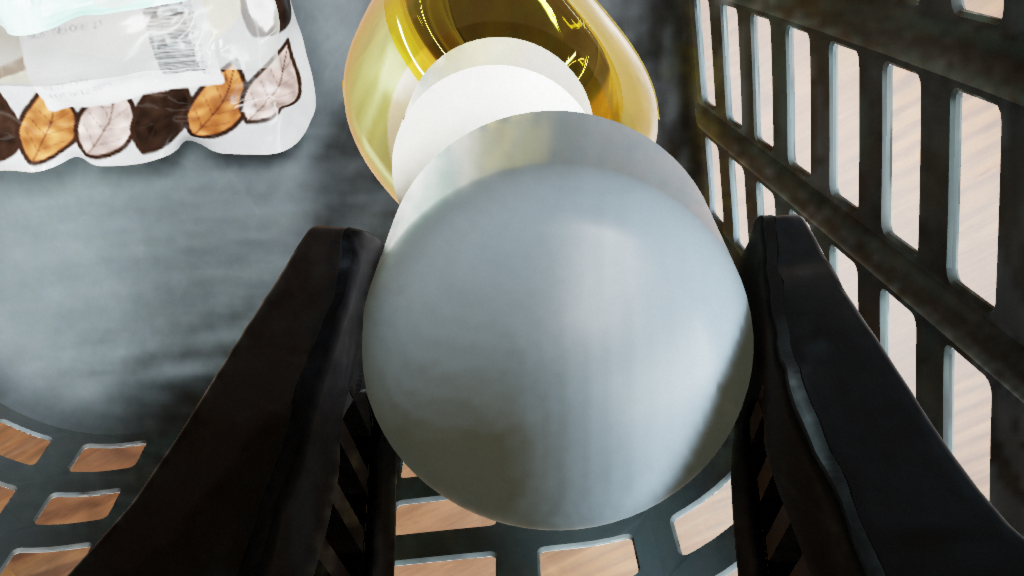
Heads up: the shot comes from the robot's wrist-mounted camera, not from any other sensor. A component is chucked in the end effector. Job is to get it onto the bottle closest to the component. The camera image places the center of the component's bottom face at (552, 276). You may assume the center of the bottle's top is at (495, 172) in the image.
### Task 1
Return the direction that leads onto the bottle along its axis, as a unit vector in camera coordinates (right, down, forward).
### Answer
[0.01, -0.36, 0.93]
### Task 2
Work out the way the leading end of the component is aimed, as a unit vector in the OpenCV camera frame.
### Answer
[0.02, -0.36, 0.93]
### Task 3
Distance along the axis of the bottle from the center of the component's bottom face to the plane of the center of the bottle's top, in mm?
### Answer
Unclear when looking along the axis: probably 23 to 38 mm. A look from the side would help.
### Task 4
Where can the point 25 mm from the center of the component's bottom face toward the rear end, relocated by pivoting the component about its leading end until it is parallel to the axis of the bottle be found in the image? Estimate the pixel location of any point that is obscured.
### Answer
(560, 386)
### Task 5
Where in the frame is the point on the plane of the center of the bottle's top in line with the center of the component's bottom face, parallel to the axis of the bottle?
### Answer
(546, 187)
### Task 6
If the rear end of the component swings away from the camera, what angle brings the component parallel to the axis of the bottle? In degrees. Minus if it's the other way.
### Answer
0.3
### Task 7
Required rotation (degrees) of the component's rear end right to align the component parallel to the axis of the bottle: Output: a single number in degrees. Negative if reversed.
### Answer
0.6
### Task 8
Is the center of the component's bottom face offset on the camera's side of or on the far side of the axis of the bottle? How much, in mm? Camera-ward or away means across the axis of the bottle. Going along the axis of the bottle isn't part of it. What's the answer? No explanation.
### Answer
Far side, 1.9 mm
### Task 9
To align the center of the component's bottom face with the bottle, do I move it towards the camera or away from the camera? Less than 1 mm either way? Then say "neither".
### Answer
Towards
